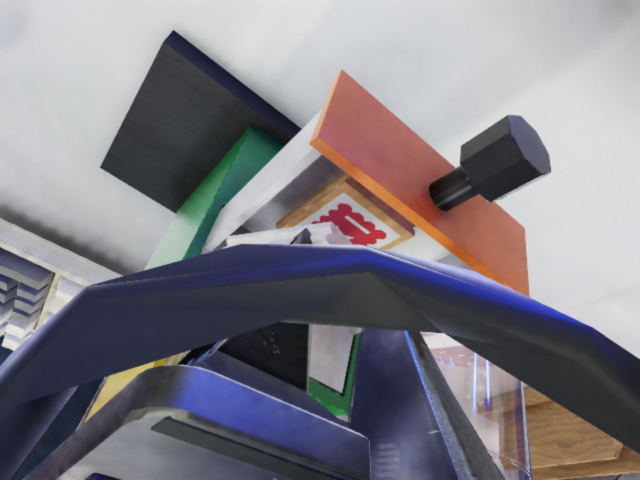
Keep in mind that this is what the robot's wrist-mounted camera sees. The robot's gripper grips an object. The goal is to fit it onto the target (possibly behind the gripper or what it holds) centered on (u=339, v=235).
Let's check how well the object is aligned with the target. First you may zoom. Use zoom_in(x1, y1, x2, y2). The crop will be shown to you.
zoom_in(130, 10, 460, 340)
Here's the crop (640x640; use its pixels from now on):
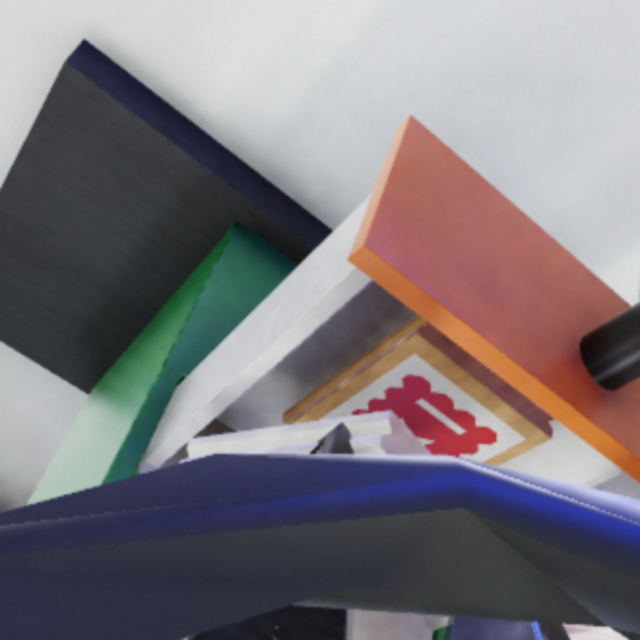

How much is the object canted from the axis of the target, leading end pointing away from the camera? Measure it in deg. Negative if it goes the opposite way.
-9

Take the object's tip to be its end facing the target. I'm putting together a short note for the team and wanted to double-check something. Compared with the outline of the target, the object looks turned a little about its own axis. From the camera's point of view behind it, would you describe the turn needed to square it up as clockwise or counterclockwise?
Counterclockwise

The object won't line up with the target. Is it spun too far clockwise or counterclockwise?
It's spun 17° too far clockwise.

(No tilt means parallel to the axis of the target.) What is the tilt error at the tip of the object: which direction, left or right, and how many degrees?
Right, 3°

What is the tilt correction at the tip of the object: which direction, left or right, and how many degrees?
Left, 3°

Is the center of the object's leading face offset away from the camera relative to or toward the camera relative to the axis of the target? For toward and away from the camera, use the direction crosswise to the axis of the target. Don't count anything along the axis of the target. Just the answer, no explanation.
toward

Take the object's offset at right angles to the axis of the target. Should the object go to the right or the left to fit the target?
It should go to the right.

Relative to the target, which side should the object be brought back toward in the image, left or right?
Right

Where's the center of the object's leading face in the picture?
[342, 481]

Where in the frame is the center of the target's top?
[405, 436]

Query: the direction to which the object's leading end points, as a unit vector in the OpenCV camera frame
[0.30, -0.82, 0.48]

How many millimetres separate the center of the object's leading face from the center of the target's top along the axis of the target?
19.5 mm

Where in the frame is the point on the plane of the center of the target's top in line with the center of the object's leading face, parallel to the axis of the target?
[369, 392]
